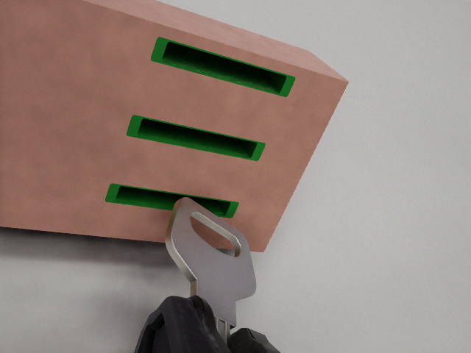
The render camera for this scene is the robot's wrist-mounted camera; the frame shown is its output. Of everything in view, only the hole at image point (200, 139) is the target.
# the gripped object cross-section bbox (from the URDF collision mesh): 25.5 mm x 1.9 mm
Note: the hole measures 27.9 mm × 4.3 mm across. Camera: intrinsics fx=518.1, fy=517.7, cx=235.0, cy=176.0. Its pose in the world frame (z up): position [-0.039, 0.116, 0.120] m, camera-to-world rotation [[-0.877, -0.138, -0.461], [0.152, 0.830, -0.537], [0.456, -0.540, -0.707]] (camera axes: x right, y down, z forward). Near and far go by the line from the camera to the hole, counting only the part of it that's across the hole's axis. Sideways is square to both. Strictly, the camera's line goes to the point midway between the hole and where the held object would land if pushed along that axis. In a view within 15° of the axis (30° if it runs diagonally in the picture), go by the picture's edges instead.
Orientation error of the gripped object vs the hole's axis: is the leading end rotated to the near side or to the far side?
Near side
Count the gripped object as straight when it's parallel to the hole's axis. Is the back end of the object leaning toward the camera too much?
No
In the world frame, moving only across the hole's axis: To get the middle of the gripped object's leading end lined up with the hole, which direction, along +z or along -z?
+z
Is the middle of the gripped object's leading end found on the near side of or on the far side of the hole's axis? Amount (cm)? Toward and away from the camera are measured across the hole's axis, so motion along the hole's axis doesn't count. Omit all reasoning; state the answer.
Far side, 1.44 cm
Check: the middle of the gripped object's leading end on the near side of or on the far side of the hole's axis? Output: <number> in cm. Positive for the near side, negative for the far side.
-1.44
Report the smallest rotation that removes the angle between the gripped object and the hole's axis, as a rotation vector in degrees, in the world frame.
[17, -5, 10]
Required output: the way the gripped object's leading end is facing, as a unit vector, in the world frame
[-0.20, -0.97, -0.13]
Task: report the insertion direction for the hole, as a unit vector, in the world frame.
[0.00, -0.91, -0.42]
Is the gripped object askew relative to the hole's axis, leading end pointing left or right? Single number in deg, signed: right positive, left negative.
+20
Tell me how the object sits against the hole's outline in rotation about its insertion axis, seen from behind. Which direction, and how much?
Clockwise, 23 degrees
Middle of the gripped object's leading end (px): (213, 216)
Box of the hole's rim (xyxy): [136, 118, 257, 158]
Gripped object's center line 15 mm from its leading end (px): (213, 273)
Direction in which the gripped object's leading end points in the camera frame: [-0.03, -0.71, 0.70]
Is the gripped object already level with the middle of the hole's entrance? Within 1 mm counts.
No
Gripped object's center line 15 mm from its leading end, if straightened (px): (235, 260)
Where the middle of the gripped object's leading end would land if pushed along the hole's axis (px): (203, 196)
